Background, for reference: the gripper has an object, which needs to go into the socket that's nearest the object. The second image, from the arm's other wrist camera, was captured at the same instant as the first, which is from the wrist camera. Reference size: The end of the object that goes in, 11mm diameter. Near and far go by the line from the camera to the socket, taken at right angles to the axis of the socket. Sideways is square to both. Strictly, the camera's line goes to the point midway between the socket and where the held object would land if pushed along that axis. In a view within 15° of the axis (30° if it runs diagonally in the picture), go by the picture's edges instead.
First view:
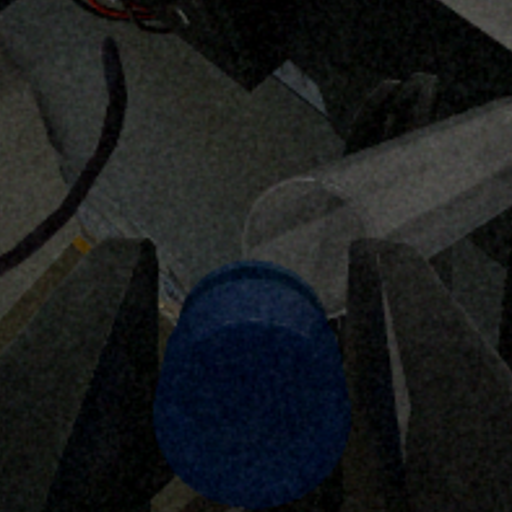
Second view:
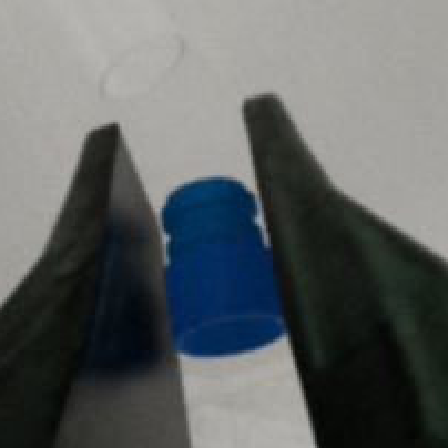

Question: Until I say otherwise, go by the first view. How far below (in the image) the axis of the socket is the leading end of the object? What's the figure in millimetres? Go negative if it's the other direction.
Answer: +3.1
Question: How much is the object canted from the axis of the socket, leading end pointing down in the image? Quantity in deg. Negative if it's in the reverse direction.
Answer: -18
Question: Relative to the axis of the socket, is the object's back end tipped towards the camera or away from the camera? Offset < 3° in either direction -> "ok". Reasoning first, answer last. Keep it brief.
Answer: Leading end at (252,324)
10 mm back along its center line: (252,377)
If it were straight, that would be at (199,354)
The difference has a component of 31.4 px towards the camera
At about 13.16 px/mm, that's 31.4 / 13.16 = 2.4 mm
Its back end leans asin(2.4 / 10) = 14° that way, so its leading end points away from the camera
Answer: towards
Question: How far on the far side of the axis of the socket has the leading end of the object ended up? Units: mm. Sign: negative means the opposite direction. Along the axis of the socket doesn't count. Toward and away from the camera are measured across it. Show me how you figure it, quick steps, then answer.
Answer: The first view: leading end at (252,324), socket at (309,248)
The second view: leading end at (206,196), socket at (143,68)
Let g be the gap along the axis, d the offset away from the first view's camera, and s the offset downward in the first view
s ≈ 3.1 mm
In the first view it looks 6.2 mm out along the axis: 0.38 g + 0.93 d - 0.02 s = 6.2
In the second view it looks 16.1 mm out along the axis: 0.9 g - 0.22 d - 0.38 s = 16.1
Solving: g = 19.0 mm, d = -1.0 mm
Answer: -1.0
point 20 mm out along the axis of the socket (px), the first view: (217,294)
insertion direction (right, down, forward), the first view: [0.38, -0.02, 0.92]
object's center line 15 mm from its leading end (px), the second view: (229,321)
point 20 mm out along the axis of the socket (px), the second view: (231,197)
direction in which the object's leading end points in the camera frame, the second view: [-0.16, -0.84, 0.51]
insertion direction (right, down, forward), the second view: [-0.53, -0.75, 0.40]
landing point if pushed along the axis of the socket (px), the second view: (122,72)
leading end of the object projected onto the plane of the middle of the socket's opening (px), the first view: (336,277)
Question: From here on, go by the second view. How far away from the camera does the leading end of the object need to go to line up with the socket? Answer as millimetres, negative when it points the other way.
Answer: +2.2
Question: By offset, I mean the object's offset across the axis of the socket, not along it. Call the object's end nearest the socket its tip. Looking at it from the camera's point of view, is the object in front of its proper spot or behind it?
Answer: front
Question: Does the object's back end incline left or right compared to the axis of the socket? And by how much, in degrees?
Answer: left, 21°
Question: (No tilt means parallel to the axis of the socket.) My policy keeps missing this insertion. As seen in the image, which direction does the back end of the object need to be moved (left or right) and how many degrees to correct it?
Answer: Right, 21 degrees
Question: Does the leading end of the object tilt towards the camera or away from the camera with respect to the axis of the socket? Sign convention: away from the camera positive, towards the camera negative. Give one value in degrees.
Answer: +8
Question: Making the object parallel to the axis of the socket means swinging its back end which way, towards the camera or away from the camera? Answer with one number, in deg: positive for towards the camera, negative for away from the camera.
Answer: -8
